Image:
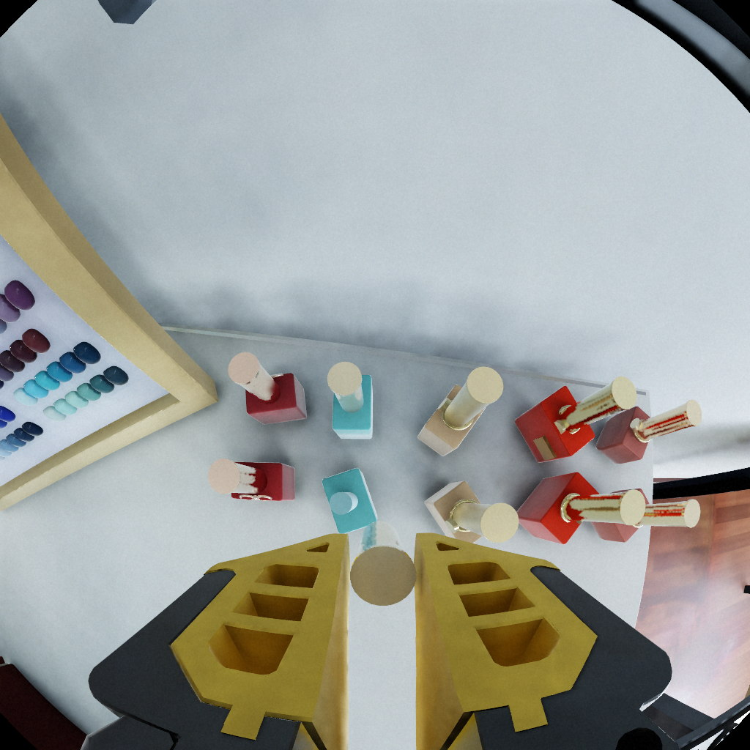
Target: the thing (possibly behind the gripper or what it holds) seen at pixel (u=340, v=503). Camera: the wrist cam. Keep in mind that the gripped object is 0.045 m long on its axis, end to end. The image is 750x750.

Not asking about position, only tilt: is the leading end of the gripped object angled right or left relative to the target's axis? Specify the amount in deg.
Left, 0.8°
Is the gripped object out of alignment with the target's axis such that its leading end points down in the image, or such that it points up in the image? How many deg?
Up, 4.1°
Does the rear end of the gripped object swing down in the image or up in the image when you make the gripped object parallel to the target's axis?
Up
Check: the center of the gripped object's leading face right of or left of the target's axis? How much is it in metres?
Right, 0.0157 m
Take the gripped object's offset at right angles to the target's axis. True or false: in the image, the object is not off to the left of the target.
True
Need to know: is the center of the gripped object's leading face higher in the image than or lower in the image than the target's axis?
Lower
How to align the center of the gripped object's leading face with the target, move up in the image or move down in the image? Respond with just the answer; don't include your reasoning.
Up
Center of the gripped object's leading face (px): [379, 538]
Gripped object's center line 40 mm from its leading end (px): [382, 570]
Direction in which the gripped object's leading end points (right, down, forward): [0.00, 0.26, 0.96]
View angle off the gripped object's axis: 11.6°
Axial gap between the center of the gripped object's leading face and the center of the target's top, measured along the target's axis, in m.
Can't tell exactly from nearly end-on: roughly 0.0070 to 0.0220 m. A side view would help.
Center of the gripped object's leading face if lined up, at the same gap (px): [334, 504]
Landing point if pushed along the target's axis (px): [379, 532]
